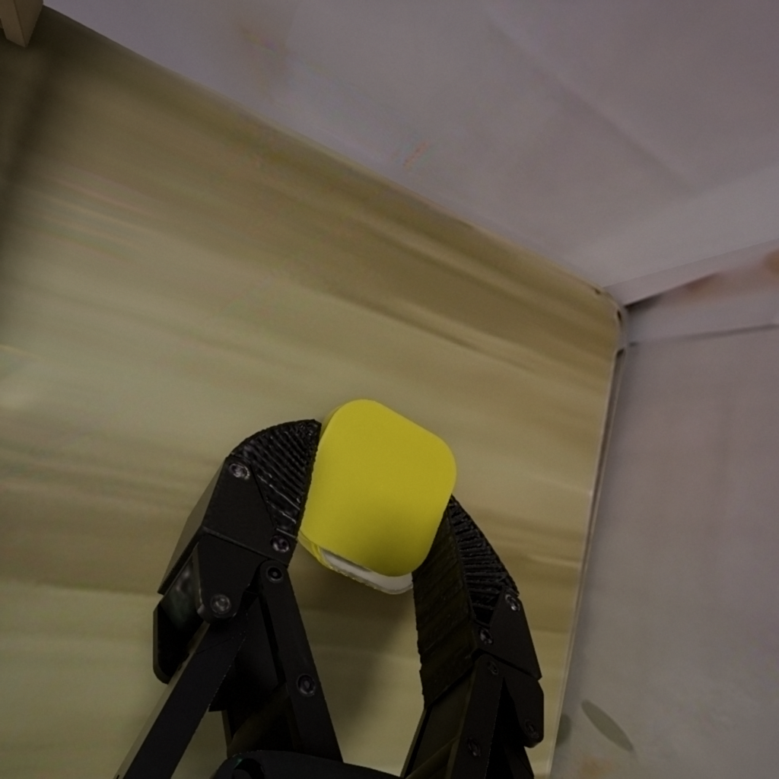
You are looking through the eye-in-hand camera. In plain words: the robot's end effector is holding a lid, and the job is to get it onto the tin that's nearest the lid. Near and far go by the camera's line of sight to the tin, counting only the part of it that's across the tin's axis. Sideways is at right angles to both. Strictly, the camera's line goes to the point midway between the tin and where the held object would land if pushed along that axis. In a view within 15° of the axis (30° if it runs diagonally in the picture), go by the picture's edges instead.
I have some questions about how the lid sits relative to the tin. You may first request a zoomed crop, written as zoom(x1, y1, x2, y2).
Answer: zoom(180, 360, 550, 730)
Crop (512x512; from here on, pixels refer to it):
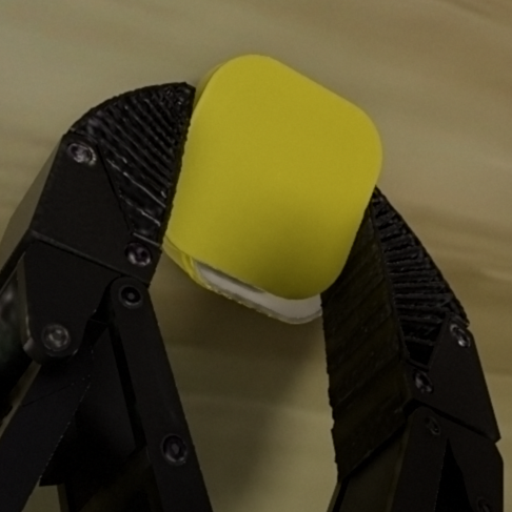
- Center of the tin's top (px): [288, 223]
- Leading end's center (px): [263, 174]
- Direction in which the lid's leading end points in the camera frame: [-0.39, 0.17, 0.90]
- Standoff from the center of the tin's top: 15.8 mm
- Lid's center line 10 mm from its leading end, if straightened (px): [278, 180]
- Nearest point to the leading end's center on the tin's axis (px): [312, 234]
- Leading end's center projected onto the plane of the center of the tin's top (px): [241, 167]
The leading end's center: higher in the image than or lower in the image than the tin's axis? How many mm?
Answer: Higher, 9.9 mm
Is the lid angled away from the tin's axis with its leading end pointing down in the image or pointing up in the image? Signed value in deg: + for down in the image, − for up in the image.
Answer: 6.1
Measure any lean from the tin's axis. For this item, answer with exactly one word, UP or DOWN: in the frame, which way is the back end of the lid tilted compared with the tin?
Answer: UP
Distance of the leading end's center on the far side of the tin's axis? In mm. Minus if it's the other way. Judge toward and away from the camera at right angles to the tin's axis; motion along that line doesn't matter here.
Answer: -21.5
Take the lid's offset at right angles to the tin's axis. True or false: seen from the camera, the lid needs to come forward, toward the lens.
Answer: False
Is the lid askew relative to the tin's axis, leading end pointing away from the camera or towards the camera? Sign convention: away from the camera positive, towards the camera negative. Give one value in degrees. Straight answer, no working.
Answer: 5.4
